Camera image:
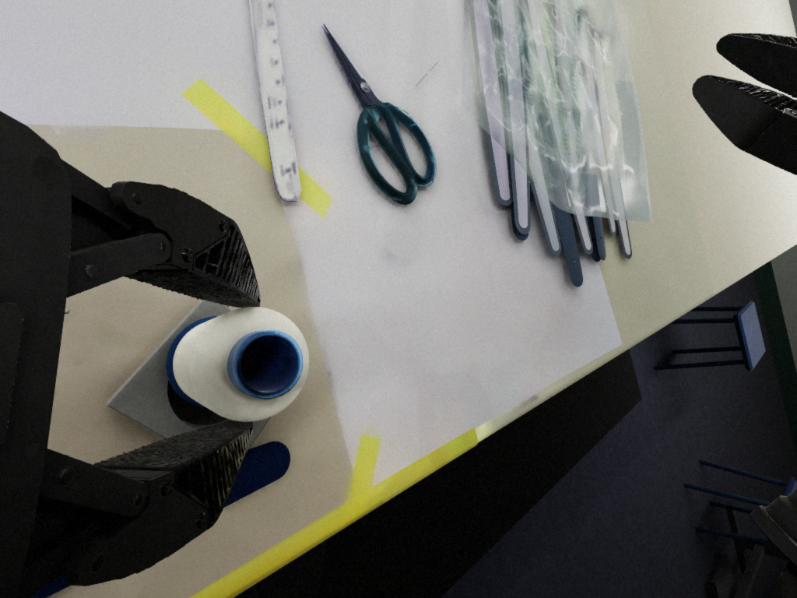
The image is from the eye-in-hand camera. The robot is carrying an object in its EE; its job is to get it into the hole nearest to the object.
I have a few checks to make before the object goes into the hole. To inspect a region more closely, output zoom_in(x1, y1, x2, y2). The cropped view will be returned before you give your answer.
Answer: zoom_in(80, 240, 340, 500)
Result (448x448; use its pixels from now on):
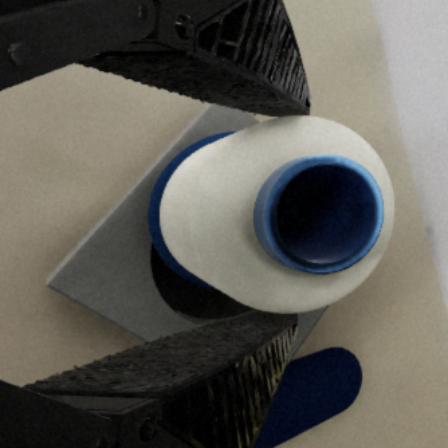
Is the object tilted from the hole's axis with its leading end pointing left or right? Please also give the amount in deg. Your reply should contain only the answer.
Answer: Right, 1.0°
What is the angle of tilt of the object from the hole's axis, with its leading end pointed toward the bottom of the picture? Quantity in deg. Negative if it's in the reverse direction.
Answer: 0.3
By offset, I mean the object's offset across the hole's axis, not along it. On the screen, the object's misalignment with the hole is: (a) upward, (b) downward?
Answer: (a) upward
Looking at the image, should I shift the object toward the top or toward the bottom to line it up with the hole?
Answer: Shift it toward the bottom of the image.
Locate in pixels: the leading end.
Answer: (237, 209)
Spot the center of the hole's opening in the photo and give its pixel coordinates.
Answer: (240, 248)
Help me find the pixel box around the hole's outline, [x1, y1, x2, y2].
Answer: [151, 169, 319, 330]
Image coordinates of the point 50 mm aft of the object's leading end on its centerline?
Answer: (267, 210)
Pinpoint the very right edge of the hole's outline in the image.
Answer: (319, 245)
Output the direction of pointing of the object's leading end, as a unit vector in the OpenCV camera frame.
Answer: [-0.56, 0.12, 0.82]
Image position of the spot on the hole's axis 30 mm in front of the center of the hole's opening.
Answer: (259, 253)
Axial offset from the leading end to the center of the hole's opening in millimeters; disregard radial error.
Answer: Can't tell exactly from nearly end-on: probably 0 to 17 mm. A look from the side would settle it.
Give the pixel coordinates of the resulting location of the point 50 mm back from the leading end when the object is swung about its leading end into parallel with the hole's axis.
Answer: (270, 210)
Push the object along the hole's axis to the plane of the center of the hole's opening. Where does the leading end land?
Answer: (236, 209)
